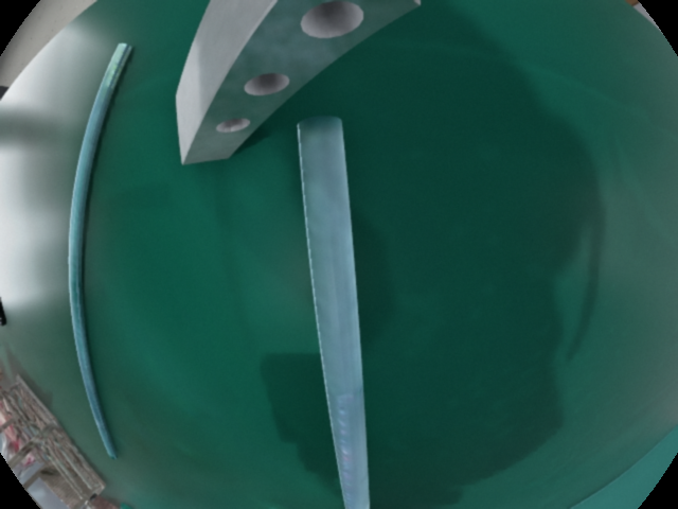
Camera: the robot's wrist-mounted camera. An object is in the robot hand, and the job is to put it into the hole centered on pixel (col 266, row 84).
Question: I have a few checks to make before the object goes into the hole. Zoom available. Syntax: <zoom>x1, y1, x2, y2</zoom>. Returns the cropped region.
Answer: <zoom>140, 50, 440, 350</zoom>
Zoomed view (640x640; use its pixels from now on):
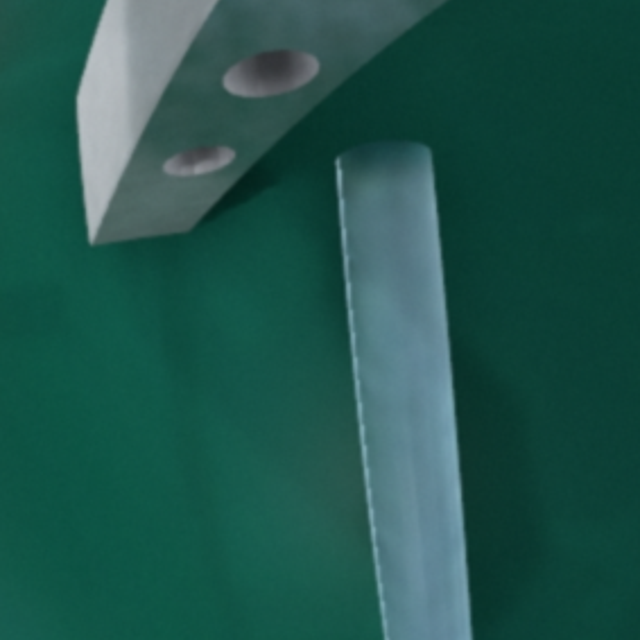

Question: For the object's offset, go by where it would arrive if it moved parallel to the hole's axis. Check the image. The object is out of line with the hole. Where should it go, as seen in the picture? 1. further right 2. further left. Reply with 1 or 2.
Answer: 2

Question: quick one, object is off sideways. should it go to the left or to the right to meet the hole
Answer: to the left

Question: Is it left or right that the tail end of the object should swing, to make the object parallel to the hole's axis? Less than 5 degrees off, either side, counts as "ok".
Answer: right

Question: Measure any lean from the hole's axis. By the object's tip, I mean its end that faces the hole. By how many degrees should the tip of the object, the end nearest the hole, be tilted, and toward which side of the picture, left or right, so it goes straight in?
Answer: 6° to the left
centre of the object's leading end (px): (383, 156)
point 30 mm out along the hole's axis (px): (339, 431)
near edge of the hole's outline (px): (262, 52)
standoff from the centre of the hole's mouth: 9.5 mm
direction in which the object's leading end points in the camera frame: [-0.09, -0.98, -0.15]
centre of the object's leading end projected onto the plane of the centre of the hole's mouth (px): (362, 55)
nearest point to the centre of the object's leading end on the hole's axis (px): (288, 177)
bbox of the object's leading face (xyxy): [337, 140, 430, 171]
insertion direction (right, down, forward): [-0.20, -0.97, -0.17]
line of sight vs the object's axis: 71 degrees
